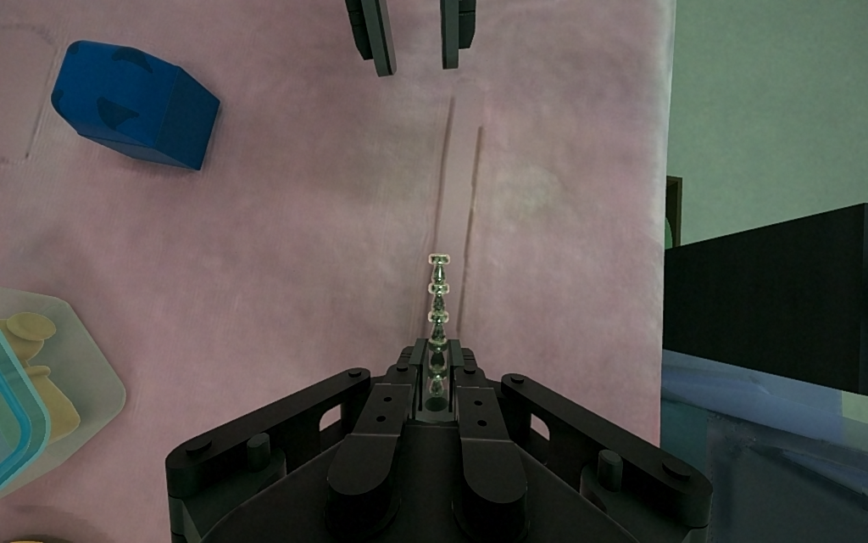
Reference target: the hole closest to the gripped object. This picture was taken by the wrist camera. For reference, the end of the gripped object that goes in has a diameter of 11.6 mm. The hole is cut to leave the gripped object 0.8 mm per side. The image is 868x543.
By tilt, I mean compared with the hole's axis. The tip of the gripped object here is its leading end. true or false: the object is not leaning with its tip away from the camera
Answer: true
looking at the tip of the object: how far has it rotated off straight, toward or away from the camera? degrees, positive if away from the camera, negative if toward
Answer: -3°
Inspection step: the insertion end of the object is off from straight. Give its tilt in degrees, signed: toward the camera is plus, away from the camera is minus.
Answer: 3°
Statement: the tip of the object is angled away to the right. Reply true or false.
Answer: false
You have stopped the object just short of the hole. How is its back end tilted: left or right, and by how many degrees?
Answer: Right, 5°
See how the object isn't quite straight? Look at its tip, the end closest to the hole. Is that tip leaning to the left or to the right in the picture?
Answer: Left
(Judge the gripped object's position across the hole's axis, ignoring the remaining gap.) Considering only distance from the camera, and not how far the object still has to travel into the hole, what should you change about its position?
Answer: Move it closer to the camera
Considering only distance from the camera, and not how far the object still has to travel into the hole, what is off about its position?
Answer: It is too far from the camera
